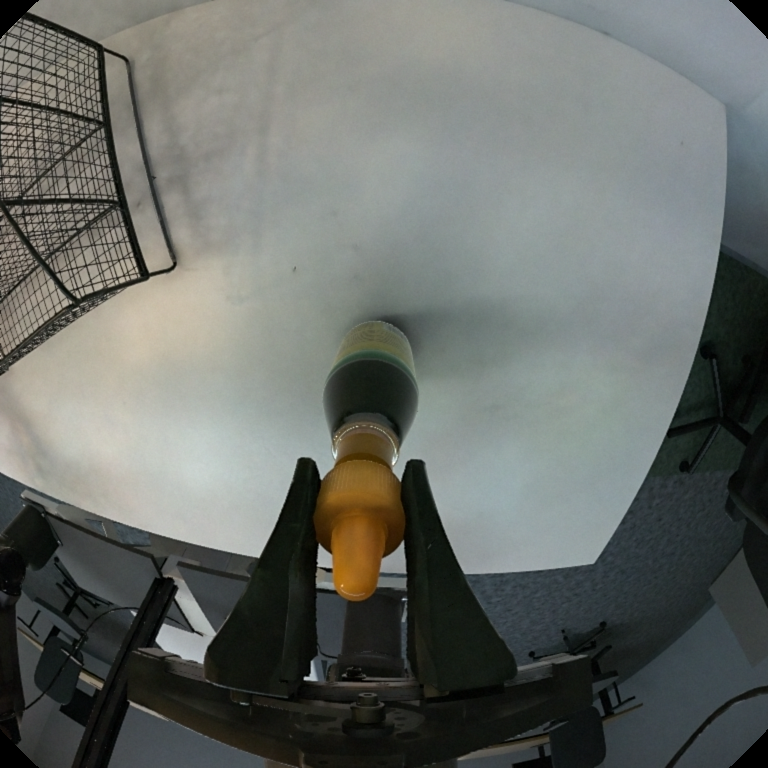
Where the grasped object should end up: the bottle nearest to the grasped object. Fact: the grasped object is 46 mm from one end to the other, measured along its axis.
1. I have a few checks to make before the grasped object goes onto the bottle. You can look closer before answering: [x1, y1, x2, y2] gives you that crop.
[230, 420, 510, 700]
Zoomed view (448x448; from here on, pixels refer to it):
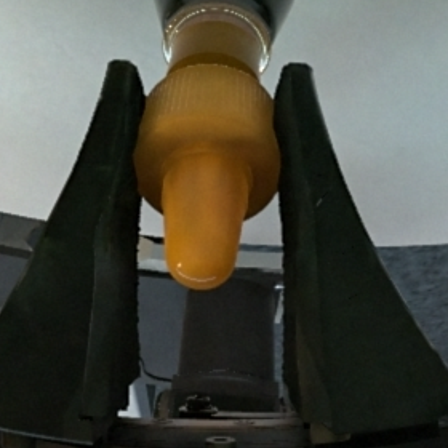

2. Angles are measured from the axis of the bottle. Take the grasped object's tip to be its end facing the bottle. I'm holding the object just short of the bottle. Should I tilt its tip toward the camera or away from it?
Toward the camera.

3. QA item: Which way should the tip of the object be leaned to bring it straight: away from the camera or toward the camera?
The tip should be leaned 10° toward the camera.

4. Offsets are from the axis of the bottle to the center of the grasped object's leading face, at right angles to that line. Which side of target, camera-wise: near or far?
Near.

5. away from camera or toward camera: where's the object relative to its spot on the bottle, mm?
toward camera, 6.1 mm

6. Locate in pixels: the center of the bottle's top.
(212, 91)

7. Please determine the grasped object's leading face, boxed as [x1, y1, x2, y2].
[141, 63, 279, 176]

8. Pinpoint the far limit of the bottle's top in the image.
(208, 127)

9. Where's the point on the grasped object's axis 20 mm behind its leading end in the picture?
(206, 178)

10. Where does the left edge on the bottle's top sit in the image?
(162, 86)

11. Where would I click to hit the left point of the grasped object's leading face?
(141, 116)

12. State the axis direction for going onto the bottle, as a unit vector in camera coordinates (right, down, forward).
[0.01, -0.41, 0.91]

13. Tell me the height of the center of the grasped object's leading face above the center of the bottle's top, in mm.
18.7 mm

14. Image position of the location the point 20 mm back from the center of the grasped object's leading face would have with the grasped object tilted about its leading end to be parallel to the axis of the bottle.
(203, 190)

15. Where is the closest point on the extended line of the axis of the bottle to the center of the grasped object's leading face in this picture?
(207, 142)

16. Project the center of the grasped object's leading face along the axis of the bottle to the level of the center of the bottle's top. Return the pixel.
(215, 73)
